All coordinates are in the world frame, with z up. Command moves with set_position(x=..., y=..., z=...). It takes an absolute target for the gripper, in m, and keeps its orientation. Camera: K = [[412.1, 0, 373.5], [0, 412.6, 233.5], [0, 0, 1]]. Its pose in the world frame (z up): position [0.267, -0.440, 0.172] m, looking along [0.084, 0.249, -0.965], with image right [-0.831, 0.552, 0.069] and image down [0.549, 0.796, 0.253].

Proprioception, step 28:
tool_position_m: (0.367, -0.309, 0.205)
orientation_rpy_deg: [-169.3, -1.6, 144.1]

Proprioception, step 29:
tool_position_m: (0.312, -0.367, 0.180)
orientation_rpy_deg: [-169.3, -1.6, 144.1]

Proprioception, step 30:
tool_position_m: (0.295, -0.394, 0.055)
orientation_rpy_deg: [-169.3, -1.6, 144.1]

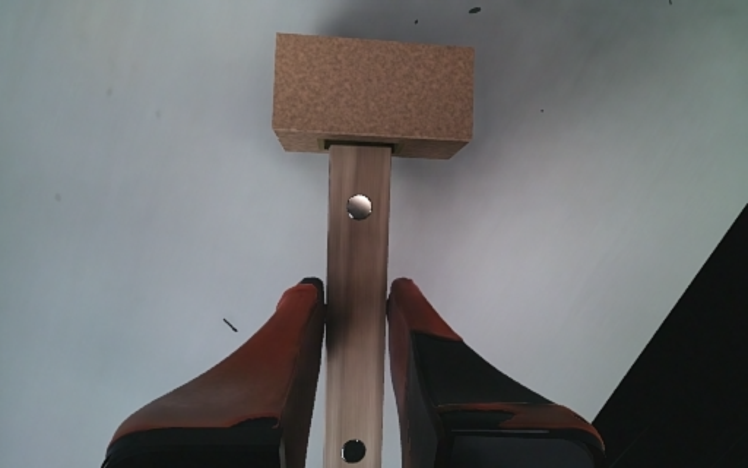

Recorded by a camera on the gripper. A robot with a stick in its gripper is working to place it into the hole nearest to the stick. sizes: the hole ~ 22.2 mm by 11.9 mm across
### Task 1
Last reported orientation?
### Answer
[-169.3, -1.6, 144.1]
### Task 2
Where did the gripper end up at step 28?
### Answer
(0.367, -0.309, 0.205)
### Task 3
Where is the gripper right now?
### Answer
(0.295, -0.394, 0.055)
